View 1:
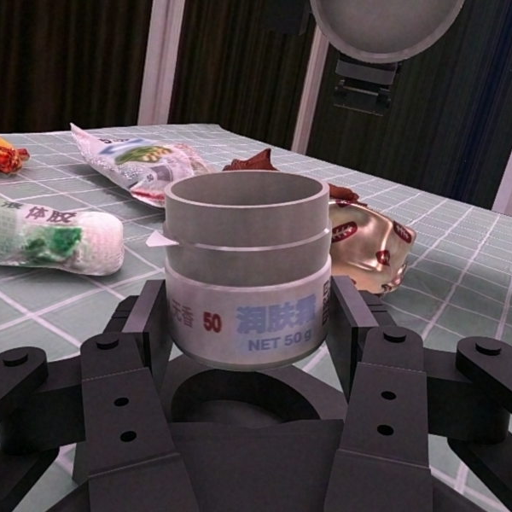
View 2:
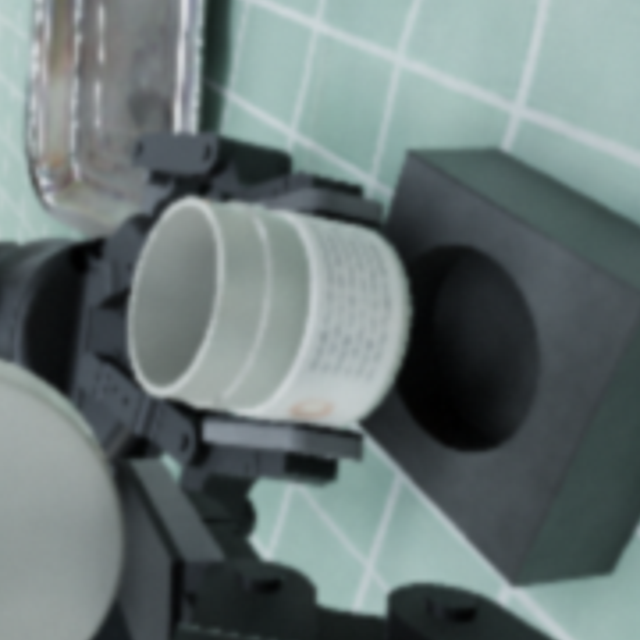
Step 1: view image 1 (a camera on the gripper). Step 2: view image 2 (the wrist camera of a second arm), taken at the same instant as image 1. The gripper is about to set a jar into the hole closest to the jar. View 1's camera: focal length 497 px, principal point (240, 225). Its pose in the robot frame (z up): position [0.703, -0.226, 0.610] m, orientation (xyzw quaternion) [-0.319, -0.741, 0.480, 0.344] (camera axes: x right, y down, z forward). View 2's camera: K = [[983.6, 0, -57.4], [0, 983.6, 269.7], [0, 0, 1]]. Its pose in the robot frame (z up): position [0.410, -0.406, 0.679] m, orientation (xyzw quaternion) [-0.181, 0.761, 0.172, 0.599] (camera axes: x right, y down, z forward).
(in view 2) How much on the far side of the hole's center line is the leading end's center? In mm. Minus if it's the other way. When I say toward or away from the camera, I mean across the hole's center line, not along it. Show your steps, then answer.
View 2: leading end at (348, 329), hole at (455, 347)
View 1: leading end at (248, 331), hole at (248, 415)
Let g be the gap along the axis, d the offset away from view 2's camera, and s the offset downward in view 2
s ≈ -6.2 mm
In view 2 it looks 22.0 mm out along the axis: 0.77 g + 0.64 d + 0.01 s = 22.0
In view 1 it looks 23.2 mm out along the axis: 0.79 g - 0.6 d + 0.11 s = 23.2
Solving: g = 29.5 mm, d = -1.0 mm
So: -1.0

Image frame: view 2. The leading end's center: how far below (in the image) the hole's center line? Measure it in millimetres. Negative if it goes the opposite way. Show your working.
Leading end at (348, 329), hole at (455, 347)
Gap along the axis ≈ 29.6 mm
Pushed straight in, it lands at (454, 322)
Its miss has a component of 25.5 px up in the image
Scale that way ≈ 4.11 px/mm
Offset = 25.5 / 4.11 = 6.2 mm
So: -6.2

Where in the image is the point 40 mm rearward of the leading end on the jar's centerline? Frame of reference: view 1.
(246, 206)

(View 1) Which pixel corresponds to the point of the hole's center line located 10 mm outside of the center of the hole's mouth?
(255, 389)

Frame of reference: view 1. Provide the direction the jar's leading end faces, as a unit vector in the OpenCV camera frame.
[0.02, 0.95, 0.30]

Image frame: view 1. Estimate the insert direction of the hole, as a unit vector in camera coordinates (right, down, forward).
[-0.20, 0.93, 0.30]

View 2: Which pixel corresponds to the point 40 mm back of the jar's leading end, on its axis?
(194, 300)

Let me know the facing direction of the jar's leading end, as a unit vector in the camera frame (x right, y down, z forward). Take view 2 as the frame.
[0.96, 0.18, 0.21]

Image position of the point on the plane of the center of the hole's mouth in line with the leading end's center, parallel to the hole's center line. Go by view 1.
(229, 410)
